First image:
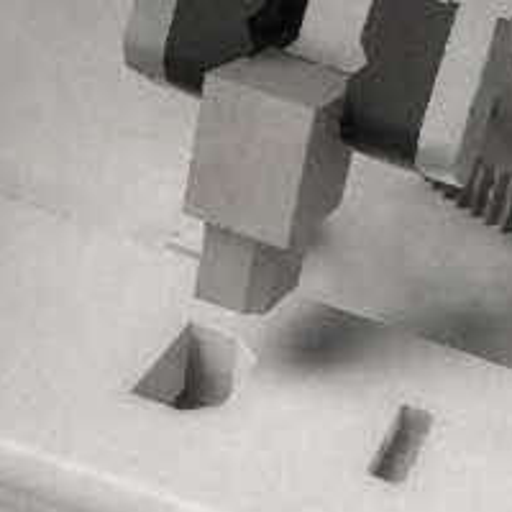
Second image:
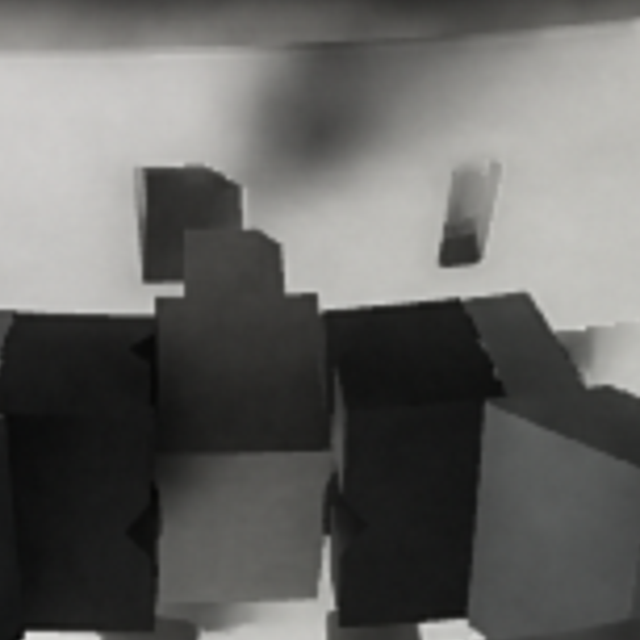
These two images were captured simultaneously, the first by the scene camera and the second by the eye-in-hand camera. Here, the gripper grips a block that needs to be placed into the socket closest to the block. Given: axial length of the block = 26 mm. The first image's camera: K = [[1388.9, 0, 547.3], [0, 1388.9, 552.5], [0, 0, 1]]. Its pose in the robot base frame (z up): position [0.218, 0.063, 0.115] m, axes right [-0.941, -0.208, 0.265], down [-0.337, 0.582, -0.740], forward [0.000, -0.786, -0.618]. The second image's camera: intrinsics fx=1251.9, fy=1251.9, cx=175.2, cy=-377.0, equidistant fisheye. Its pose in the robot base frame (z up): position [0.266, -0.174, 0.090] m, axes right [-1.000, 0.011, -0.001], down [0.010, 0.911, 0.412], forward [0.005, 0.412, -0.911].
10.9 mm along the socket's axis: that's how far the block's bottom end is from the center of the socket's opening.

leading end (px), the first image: [250, 288]
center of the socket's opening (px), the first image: [199, 368]
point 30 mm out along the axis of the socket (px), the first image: [229, 144]
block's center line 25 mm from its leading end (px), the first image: [290, 83]
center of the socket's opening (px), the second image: [190, 228]
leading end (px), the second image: [232, 295]
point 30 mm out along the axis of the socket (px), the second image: [193, 506]
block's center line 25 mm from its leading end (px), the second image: [239, 525]
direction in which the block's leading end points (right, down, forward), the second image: [0.01, -0.26, 0.97]
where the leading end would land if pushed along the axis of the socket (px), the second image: [228, 202]
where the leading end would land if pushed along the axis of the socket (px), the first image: [238, 362]
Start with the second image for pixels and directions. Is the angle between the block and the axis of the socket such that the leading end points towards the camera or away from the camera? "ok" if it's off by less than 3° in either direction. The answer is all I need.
away
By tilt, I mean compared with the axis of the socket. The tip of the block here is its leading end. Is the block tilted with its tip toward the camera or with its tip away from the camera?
It's tilted 9.3° with its tip away from the camera.
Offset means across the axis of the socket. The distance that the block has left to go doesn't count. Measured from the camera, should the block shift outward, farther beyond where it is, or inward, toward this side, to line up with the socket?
Outward
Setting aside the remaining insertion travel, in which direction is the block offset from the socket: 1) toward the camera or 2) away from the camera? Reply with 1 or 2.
1
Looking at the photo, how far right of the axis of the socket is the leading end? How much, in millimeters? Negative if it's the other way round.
+3.6
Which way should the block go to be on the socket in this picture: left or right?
left
